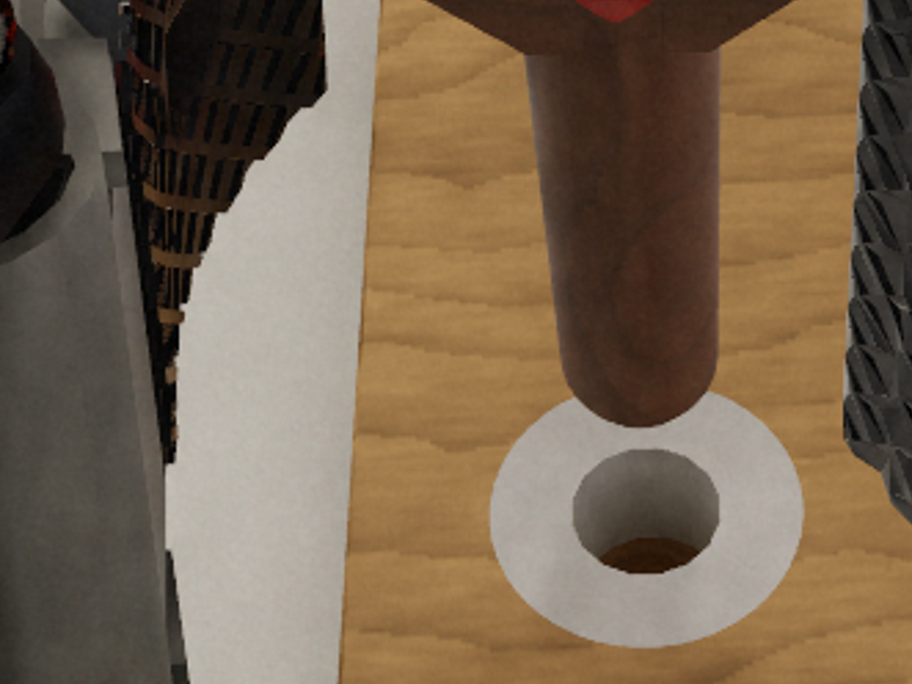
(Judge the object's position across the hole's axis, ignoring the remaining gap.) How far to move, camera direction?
2.9 mm away from the camera.
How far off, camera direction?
2.9 mm too close to the camera.
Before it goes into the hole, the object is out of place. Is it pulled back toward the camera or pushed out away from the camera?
Pulled back
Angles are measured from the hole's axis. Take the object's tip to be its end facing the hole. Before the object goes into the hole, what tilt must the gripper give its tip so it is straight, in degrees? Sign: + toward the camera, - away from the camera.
+15.3°
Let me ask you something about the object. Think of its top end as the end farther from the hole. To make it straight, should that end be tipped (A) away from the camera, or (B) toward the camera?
A
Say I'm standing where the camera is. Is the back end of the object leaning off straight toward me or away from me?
Toward
